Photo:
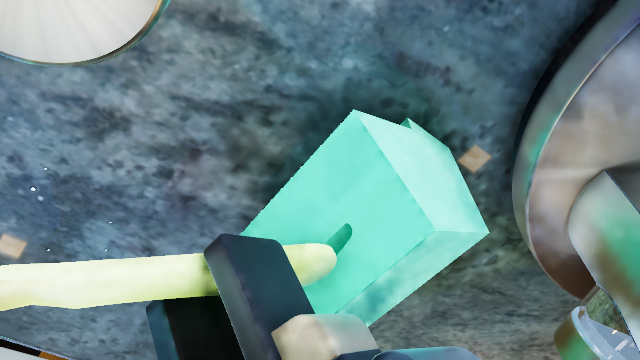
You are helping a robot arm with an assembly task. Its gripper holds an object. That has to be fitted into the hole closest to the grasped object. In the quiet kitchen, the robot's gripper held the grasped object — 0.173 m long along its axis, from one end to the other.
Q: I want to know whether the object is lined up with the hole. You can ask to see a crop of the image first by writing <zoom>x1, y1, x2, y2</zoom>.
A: <zoom>100, 60, 400, 360</zoom>
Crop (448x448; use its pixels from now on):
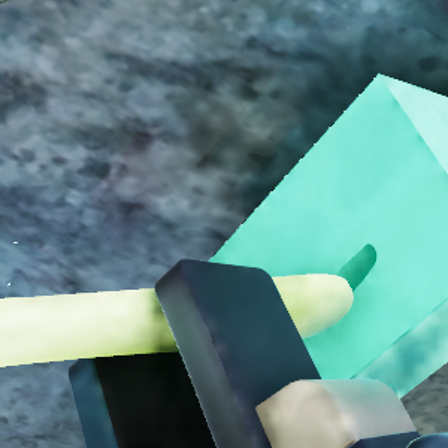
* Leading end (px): (338, 309)
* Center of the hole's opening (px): (343, 282)
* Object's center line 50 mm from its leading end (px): (161, 326)
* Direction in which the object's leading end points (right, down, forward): [0.60, 0.08, 0.79]
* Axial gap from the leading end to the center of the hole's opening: 0.29 cm
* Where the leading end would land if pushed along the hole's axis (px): (346, 309)
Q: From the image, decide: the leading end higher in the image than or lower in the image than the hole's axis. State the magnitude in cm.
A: Lower, 0.59 cm
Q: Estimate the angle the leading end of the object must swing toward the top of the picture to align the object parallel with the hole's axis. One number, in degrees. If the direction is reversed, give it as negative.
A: -1.4
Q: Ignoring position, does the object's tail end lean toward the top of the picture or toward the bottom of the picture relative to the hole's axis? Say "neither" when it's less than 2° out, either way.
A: neither
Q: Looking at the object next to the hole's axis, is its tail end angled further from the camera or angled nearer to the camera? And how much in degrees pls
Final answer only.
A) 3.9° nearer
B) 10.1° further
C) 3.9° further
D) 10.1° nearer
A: A
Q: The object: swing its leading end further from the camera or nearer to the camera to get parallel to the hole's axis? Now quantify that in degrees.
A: Nearer, 3.9°
